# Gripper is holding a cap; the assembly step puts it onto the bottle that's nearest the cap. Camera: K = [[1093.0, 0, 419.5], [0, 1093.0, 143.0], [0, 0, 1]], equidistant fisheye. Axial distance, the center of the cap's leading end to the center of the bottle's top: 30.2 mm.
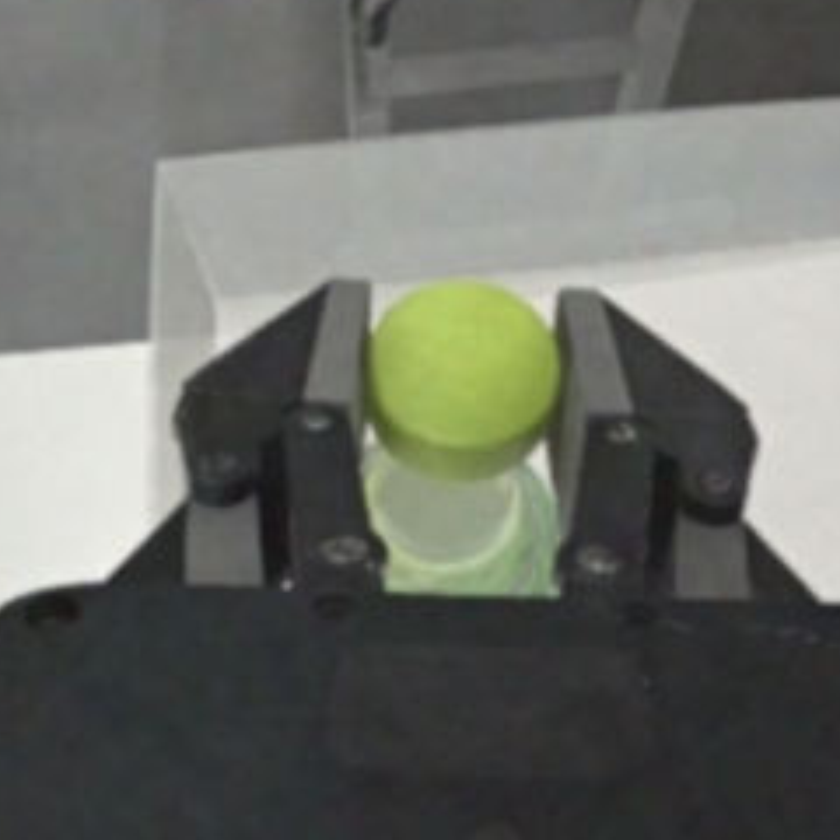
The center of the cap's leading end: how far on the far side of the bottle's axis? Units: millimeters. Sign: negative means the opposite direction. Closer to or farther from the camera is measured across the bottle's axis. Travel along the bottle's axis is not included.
3
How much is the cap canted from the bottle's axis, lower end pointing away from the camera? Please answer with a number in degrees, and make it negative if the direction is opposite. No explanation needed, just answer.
-1
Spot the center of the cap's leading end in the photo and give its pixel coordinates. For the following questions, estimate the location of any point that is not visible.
(459, 395)
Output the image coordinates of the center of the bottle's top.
(445, 479)
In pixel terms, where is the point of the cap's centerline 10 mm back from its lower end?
(463, 366)
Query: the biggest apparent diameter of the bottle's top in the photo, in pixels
141 px
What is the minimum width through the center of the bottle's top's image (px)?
131 px
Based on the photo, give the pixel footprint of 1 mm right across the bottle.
5.6
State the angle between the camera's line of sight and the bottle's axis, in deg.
21 deg
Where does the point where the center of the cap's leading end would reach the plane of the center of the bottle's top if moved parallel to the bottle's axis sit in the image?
(450, 465)
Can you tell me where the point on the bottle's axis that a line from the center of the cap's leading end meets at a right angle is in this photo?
(453, 411)
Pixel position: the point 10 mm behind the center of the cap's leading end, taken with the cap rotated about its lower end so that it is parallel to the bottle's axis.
(463, 367)
